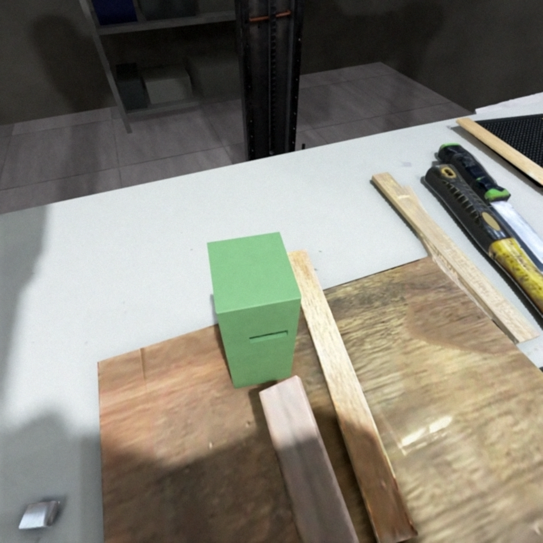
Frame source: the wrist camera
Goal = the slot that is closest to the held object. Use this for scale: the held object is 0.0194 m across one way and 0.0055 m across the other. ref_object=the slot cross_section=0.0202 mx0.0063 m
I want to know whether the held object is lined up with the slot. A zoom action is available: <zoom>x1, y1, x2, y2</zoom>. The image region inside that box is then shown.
<zoom>170, 253, 460, 543</zoom>
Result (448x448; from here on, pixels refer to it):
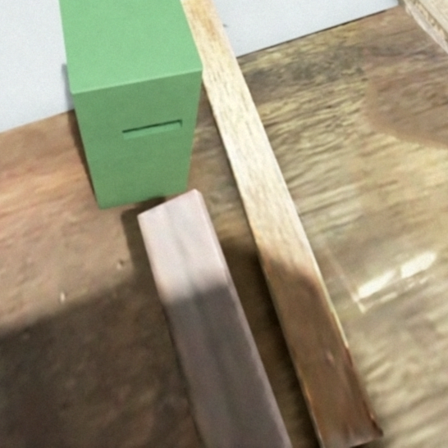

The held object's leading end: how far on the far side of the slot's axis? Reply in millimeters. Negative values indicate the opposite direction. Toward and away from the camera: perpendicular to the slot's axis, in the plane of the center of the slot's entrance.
-3.0

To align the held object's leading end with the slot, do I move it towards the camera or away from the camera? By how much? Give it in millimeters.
3.0 mm away

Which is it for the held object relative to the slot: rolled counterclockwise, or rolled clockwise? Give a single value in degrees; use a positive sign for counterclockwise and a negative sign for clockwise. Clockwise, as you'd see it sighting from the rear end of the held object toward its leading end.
25

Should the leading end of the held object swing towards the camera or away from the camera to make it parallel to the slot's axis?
away

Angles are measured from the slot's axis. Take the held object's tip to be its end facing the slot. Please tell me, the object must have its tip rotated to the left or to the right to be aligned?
To the right.

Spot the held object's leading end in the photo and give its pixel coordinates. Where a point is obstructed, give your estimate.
[168, 203]

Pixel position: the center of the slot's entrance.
[152, 129]

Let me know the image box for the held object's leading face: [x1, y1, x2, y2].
[136, 188, 201, 218]

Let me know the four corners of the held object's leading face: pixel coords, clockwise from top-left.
[136, 215], [194, 188], [201, 192], [143, 218]

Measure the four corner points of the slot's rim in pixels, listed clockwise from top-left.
[122, 130], [182, 118], [181, 127], [123, 139]

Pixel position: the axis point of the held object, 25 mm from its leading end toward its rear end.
[197, 294]

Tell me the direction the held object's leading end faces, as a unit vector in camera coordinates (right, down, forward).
[-0.29, -0.76, 0.59]

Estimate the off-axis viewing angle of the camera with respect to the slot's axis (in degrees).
63

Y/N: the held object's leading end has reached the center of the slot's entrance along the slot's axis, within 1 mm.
no

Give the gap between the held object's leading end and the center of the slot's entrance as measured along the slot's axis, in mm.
26.1

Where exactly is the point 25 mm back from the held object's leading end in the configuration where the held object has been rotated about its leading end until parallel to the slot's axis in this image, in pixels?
[190, 296]

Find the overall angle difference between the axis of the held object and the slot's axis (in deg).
4
